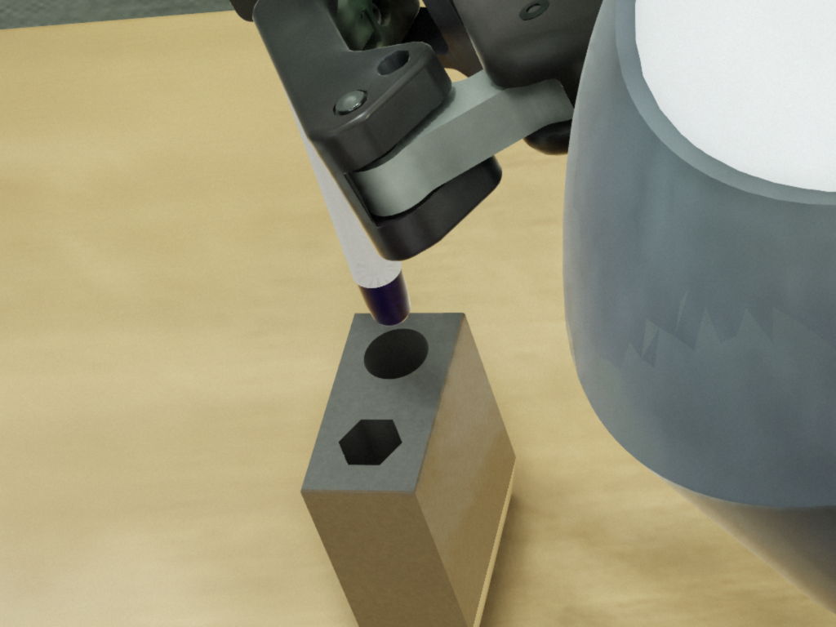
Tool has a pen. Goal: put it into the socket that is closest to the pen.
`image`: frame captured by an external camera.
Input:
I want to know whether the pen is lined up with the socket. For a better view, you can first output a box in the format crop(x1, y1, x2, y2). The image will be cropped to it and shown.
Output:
crop(290, 180, 520, 410)
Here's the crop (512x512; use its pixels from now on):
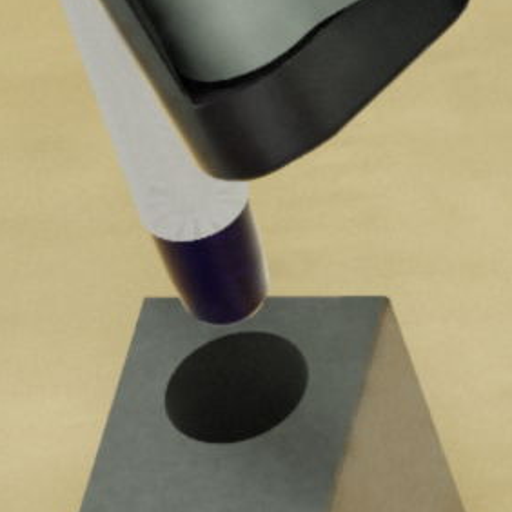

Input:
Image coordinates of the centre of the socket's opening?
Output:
(236, 387)

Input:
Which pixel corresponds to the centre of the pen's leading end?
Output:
(231, 305)

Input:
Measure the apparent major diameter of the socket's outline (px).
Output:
149 px

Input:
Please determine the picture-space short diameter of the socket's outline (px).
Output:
105 px

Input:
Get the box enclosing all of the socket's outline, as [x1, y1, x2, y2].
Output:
[164, 331, 307, 443]

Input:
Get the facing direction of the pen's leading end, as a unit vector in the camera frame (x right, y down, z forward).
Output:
[0.23, 0.68, 0.70]

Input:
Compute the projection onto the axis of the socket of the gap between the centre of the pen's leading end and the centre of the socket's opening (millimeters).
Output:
12 mm

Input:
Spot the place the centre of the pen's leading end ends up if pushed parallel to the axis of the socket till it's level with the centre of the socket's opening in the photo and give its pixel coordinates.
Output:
(264, 392)

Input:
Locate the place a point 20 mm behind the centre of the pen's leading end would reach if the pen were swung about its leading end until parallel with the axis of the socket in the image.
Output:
(176, 159)

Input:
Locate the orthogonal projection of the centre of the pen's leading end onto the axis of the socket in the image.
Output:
(203, 301)

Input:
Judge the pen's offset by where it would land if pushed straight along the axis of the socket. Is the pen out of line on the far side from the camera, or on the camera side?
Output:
On the camera side, 2 mm.

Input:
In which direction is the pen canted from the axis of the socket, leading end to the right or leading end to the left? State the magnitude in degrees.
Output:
left, 1 deg

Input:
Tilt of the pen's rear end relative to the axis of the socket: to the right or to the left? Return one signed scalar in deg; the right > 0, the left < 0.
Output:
+1

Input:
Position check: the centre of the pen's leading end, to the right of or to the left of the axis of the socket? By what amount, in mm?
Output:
right, 2 mm

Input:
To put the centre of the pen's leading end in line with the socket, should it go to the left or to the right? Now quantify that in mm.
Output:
left, 2 mm
